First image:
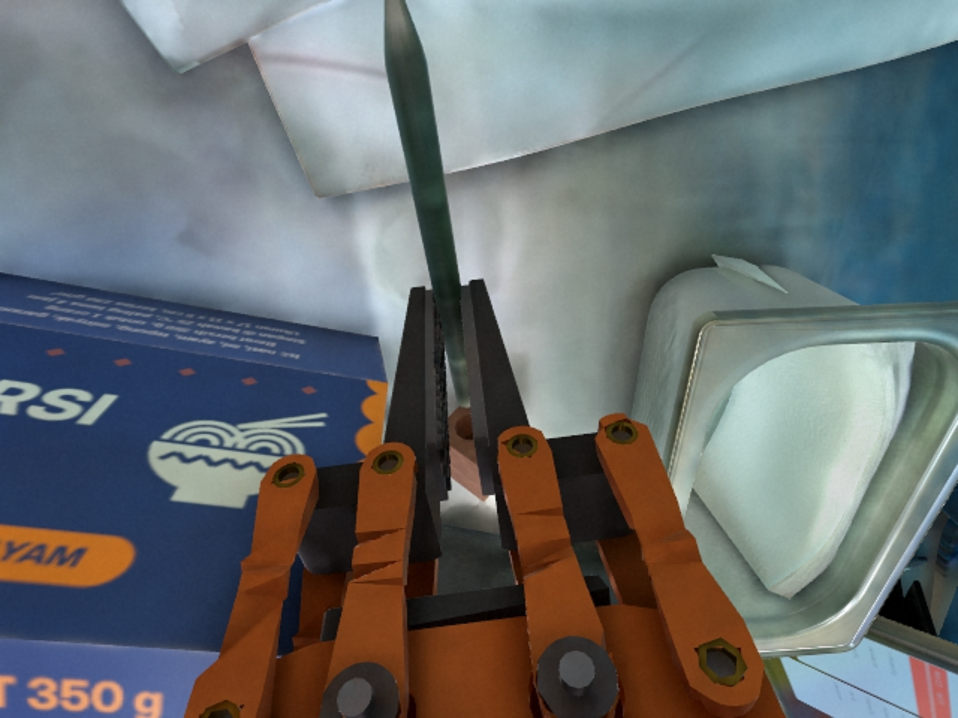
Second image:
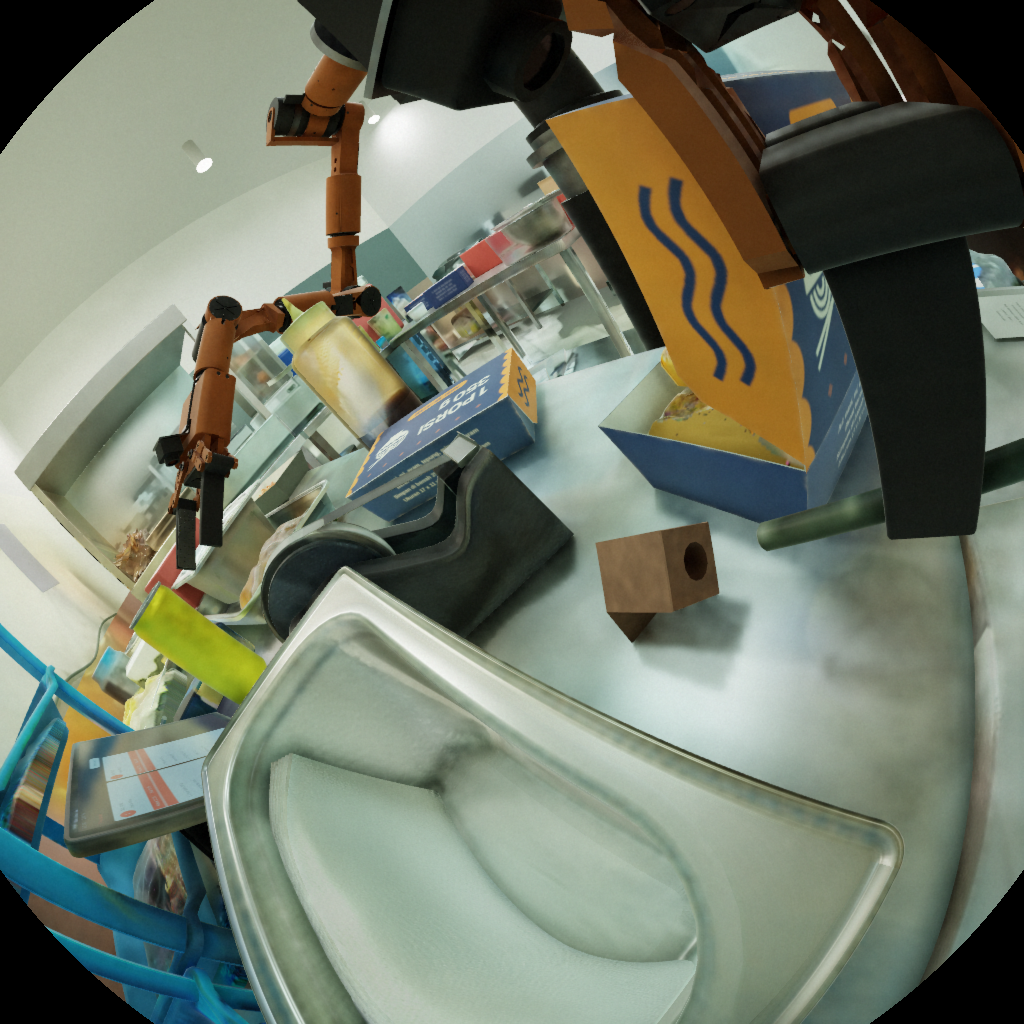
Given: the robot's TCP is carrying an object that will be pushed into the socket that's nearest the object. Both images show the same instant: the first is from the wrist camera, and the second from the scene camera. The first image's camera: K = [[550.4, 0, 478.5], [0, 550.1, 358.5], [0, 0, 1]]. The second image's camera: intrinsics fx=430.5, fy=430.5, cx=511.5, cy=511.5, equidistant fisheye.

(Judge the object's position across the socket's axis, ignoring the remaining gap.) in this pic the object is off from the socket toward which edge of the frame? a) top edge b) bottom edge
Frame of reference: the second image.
a
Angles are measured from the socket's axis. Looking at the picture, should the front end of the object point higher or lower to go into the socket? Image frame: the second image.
higher
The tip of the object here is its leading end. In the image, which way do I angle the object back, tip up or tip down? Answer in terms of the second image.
Tip up
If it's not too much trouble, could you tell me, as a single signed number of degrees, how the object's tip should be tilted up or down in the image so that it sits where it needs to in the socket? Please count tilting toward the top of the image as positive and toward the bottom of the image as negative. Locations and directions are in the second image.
+3°
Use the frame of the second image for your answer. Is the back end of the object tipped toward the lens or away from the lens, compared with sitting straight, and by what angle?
Toward the lens, 2°
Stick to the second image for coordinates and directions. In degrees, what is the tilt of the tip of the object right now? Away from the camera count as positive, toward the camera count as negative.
+2°
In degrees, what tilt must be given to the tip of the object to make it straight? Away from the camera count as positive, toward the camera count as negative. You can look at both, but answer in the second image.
-2°
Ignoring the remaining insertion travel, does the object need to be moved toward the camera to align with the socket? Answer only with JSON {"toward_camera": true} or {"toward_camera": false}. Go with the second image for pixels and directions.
{"toward_camera": false}
